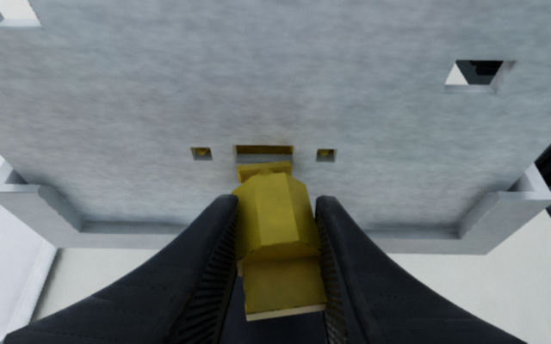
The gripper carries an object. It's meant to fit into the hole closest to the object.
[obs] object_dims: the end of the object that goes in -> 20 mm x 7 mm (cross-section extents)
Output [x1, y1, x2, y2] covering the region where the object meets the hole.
[140, 84, 400, 344]
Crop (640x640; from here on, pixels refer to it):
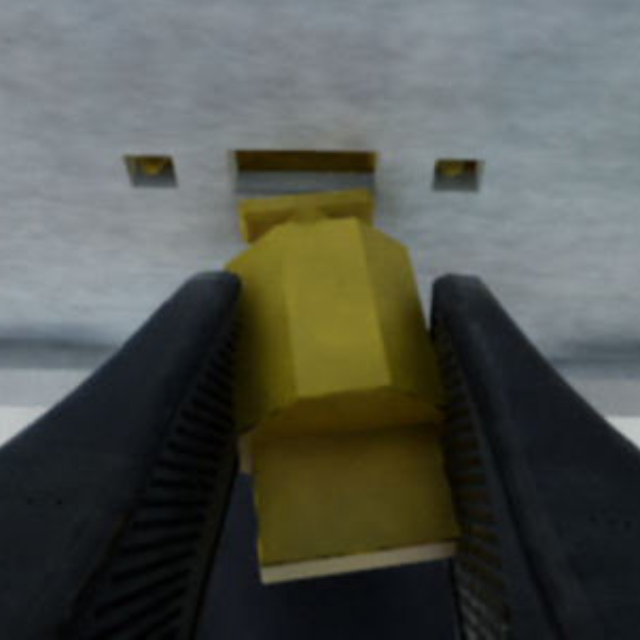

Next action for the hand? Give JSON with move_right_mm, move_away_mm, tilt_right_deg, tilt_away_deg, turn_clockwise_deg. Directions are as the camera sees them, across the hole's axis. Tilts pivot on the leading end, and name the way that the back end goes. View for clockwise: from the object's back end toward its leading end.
{"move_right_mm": -0.4, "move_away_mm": -3.8, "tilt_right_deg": -9, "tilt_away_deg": 2, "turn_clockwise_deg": -1}

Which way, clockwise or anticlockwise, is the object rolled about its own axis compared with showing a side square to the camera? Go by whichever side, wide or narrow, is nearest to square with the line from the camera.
Clockwise
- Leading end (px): (304,205)
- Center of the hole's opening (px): (303,174)
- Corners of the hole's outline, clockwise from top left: (229,152), (377,154), (374,194), (234,192)
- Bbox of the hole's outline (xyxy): [229, 152, 377, 194]
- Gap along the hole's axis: 3 mm
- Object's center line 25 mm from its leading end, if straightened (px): (297,350)
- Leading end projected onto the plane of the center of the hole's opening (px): (305,190)
